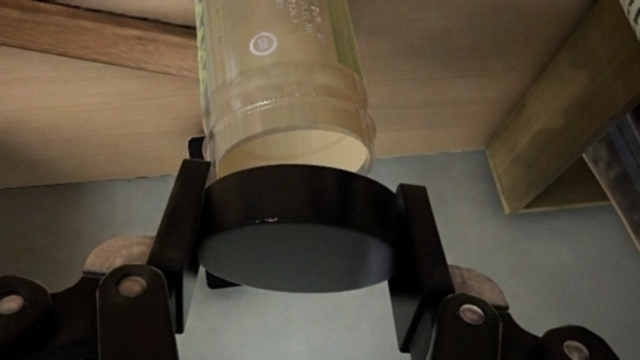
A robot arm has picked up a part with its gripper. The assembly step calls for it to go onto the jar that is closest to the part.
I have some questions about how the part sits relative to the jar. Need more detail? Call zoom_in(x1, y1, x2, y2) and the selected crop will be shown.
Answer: zoom_in(170, 40, 480, 350)
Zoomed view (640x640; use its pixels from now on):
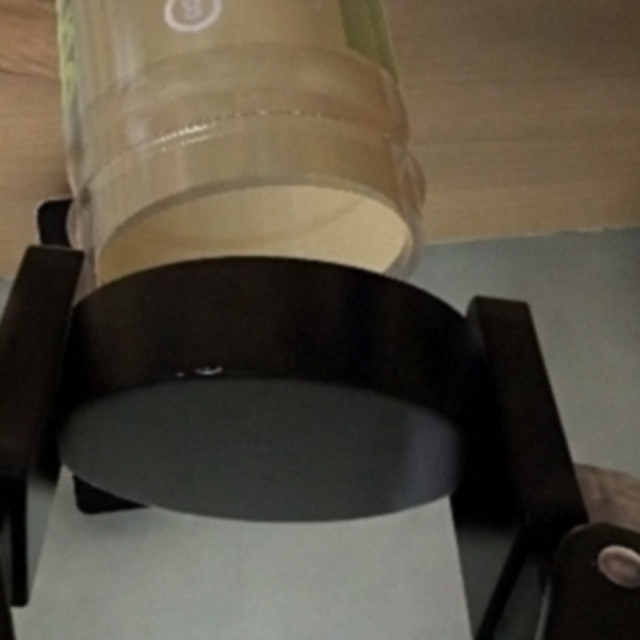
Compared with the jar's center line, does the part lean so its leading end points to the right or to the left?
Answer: right
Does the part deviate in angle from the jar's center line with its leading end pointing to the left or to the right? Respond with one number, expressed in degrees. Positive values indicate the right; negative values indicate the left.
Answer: 10.0
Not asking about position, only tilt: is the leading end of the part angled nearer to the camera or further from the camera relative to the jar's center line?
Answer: further
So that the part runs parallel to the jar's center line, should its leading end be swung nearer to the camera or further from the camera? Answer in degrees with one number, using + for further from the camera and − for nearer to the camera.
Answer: -2.9
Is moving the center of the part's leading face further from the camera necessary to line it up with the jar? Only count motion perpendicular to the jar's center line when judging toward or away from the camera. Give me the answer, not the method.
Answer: yes
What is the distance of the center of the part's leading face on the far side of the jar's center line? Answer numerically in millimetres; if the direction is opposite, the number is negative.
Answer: -5.4
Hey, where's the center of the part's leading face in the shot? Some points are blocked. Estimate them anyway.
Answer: (272, 359)
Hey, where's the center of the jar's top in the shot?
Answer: (256, 269)
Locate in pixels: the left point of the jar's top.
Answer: (81, 294)
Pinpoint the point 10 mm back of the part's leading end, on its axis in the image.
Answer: (268, 437)
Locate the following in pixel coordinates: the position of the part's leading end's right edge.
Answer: (482, 362)
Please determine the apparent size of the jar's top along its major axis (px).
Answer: 350 px
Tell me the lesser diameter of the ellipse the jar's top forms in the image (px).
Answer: 161 px
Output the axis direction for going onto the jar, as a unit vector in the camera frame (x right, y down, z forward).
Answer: [-0.14, -0.89, 0.43]
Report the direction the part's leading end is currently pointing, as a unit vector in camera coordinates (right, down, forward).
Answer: [0.03, -0.88, 0.47]
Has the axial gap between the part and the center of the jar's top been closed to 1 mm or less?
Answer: no
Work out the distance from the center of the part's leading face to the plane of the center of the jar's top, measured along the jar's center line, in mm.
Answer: 15.0 mm
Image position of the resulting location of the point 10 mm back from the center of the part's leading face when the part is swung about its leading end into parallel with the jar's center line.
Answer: (283, 437)
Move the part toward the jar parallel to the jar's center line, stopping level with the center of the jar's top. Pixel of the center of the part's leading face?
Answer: (256, 250)
